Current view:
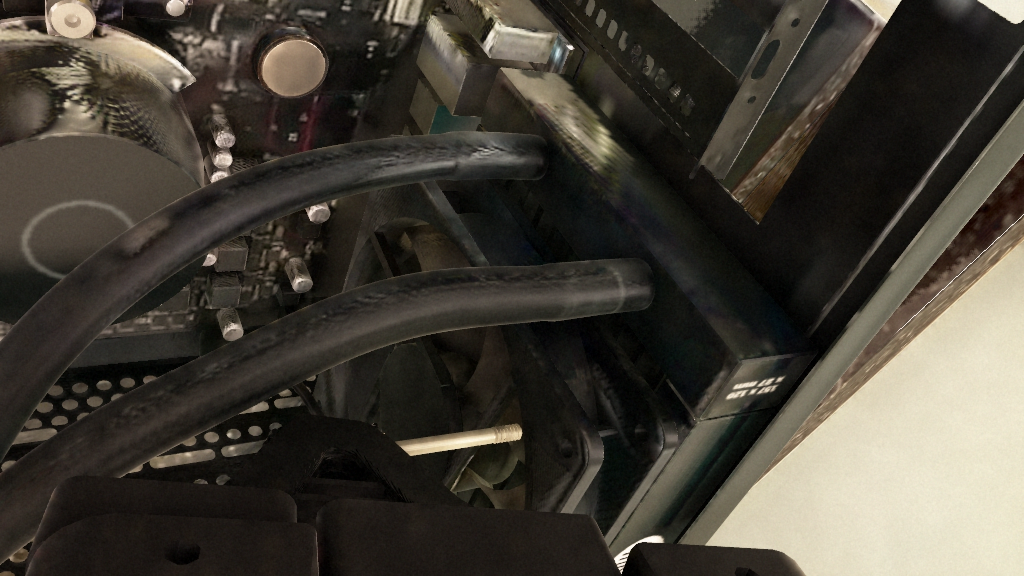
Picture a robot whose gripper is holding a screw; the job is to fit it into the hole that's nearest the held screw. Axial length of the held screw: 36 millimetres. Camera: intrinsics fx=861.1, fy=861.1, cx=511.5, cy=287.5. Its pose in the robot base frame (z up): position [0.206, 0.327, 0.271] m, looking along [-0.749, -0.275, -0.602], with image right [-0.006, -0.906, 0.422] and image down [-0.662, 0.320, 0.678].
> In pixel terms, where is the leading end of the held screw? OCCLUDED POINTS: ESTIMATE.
(519, 431)

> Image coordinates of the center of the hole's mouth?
(566, 448)

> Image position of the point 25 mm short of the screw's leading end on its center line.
(409, 447)

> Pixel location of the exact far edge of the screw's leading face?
(515, 432)

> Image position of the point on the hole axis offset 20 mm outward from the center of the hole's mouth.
(485, 464)

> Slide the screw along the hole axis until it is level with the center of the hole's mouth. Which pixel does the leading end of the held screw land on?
(555, 425)

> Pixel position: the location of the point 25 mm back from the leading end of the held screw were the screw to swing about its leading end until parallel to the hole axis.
(411, 450)

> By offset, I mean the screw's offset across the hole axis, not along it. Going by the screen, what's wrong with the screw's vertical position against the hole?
It's high

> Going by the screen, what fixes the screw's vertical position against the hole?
Bring it lower

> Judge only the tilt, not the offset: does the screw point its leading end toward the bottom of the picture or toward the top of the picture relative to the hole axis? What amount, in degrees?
down, 1 degree

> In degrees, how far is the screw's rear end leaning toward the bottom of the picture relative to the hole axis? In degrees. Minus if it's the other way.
-1

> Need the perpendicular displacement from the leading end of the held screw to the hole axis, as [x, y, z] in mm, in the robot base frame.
[-0.6, 0.2, 5.9]

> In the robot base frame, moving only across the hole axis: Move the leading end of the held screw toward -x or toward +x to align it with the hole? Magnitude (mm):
-x, 0.6 mm

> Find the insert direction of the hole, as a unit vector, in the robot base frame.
[-0.36, -0.93, 0.00]

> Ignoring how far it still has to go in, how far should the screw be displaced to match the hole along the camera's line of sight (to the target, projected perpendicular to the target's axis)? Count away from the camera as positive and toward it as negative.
-2.7 mm

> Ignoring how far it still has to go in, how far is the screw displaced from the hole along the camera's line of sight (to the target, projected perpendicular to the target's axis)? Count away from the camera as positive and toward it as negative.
+2.7 mm
